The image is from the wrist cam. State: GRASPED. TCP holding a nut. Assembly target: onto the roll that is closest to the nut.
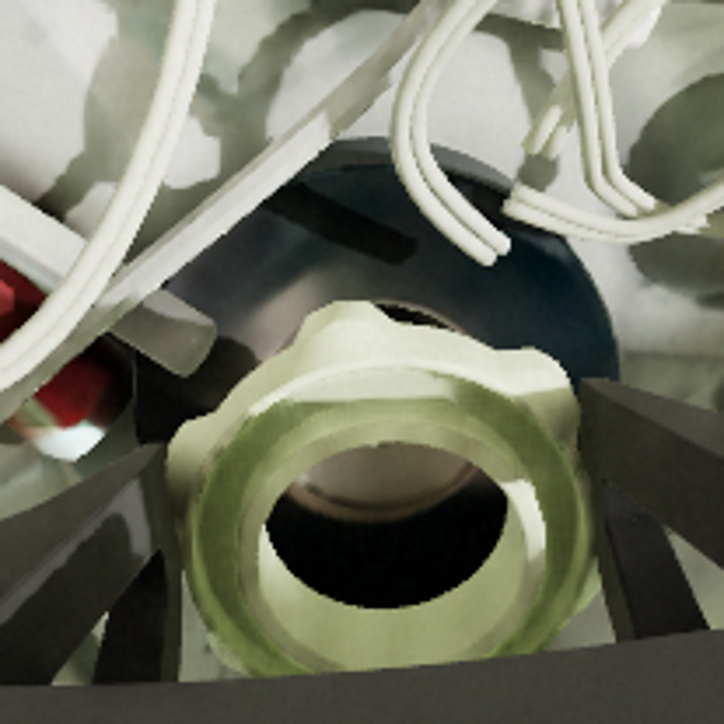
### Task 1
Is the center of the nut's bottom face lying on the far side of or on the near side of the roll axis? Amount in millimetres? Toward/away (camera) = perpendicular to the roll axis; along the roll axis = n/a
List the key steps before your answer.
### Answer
Leading end at (385,505), roll at (379,408)
Gap along the axis ≈ 42.8 mm
Pushed straight on, it lands at (374,376)
Its miss has a component of 31.7 px to the near side
Scale that way ≈ 5.95 px/mm
Offset = 31.7 / 5.95 = 5.3 mm
=> near side, 5.3 mm
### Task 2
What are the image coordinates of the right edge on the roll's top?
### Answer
(626,381)
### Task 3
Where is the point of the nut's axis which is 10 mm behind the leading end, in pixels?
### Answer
(389,544)
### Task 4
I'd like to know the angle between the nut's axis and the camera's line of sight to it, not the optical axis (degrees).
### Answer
28°
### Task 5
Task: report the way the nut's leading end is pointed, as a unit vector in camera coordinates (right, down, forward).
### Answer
[0.00, -0.20, 0.98]
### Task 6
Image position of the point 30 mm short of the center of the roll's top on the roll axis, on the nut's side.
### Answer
(387,495)
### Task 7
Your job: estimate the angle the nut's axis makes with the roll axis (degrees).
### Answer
0°
